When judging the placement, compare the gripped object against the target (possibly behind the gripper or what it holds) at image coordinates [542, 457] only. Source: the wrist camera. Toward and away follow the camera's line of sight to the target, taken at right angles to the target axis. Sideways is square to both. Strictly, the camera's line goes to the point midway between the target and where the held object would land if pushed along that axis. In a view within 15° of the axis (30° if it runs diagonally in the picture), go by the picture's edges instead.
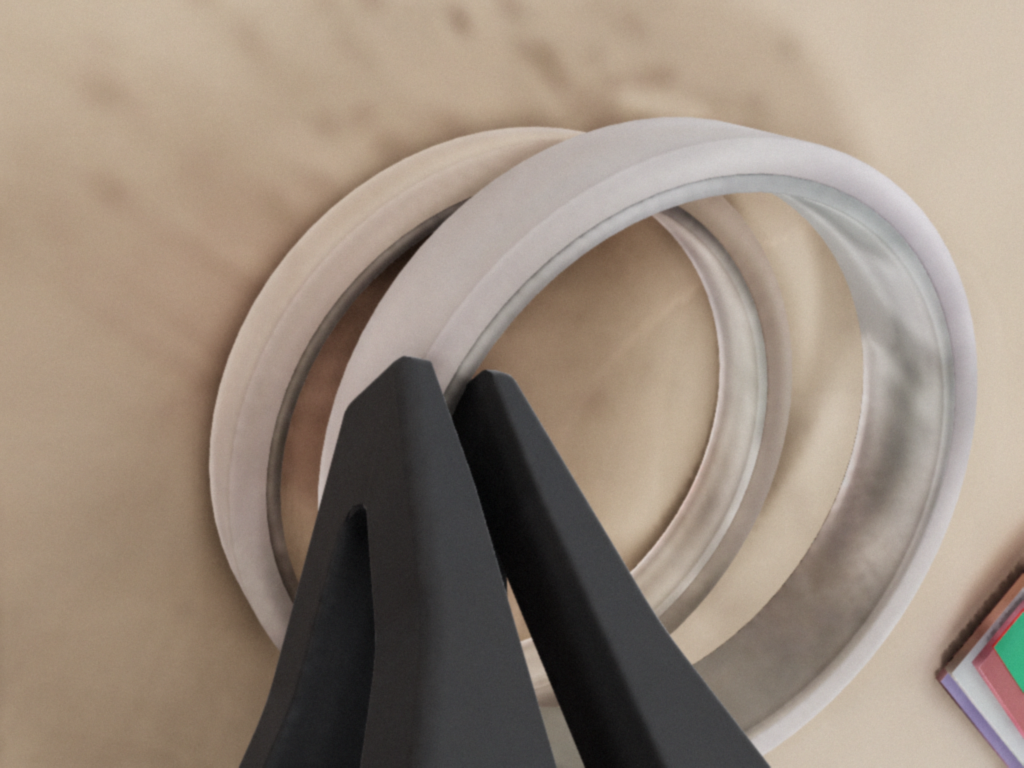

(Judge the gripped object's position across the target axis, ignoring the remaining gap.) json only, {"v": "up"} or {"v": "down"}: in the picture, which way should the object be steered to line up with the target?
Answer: {"v": "down"}
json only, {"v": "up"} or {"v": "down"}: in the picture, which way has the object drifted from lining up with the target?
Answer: {"v": "up"}
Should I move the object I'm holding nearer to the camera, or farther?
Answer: I should move it nearer.
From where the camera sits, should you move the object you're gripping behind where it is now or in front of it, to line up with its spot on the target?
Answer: In front
